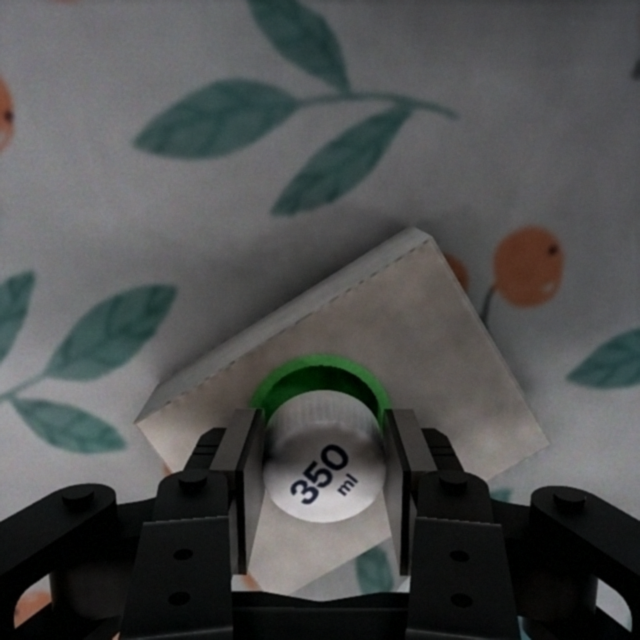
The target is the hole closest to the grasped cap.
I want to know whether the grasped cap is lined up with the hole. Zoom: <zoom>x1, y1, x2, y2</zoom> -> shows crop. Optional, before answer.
<zoom>200, 290, 430, 520</zoom>
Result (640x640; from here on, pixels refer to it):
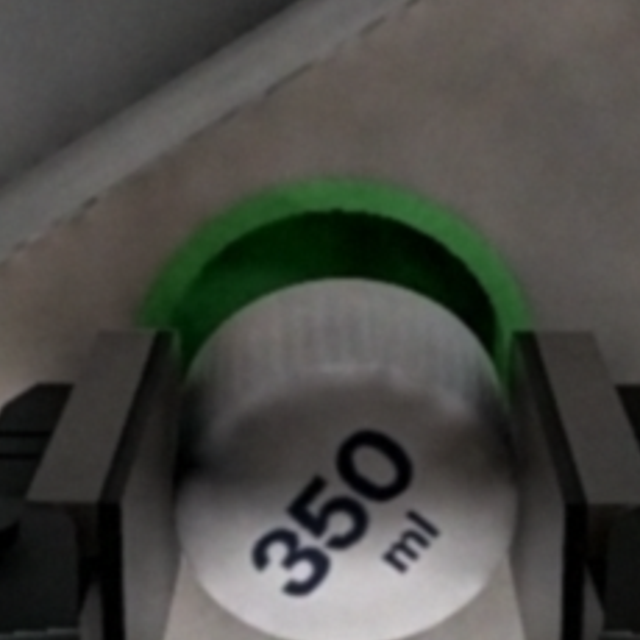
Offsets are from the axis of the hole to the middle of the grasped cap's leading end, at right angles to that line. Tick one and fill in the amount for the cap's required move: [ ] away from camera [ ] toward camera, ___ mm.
Toward camera, 2 mm
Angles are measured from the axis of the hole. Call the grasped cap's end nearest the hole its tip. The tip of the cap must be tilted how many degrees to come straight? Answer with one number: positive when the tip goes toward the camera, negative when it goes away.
-11°
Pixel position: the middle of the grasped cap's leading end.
(340, 417)
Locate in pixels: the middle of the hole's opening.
(334, 375)
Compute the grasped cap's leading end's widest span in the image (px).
324 px
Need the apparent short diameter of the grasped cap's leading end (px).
268 px
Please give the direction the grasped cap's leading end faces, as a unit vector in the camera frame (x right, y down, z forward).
[-0.04, -0.41, 0.91]
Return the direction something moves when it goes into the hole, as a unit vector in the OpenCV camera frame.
[-0.04, -0.24, 0.97]
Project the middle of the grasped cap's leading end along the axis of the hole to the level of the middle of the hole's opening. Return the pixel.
(338, 394)
